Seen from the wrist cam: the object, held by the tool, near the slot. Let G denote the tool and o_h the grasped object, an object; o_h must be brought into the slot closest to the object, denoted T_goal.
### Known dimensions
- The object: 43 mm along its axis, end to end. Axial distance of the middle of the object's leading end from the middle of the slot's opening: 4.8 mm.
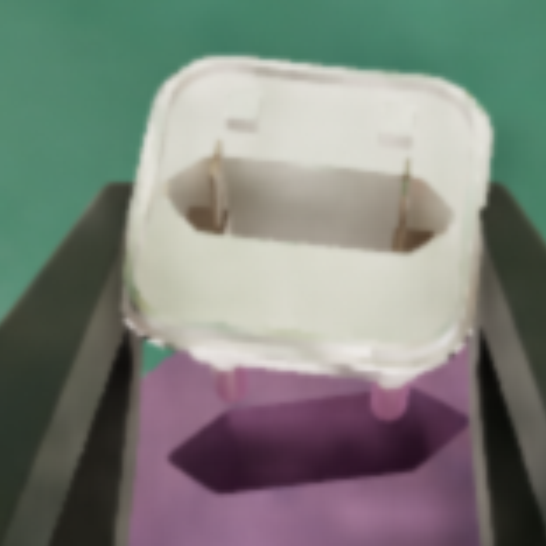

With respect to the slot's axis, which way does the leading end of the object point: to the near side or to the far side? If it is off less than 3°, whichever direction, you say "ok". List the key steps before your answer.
If it were straight, the object would be seen about 51° from end-on
It's seen about 28° from end-on
Its rear end leans 51 - 28 = 23° to the near side, so its leading end points to the far side
Answer: Far side
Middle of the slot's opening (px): x=317, y=439
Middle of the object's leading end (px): x=310, y=403
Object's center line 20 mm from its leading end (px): x=309, y=312
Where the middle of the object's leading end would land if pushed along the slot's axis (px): x=318, y=435
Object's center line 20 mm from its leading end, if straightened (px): x=274, y=262
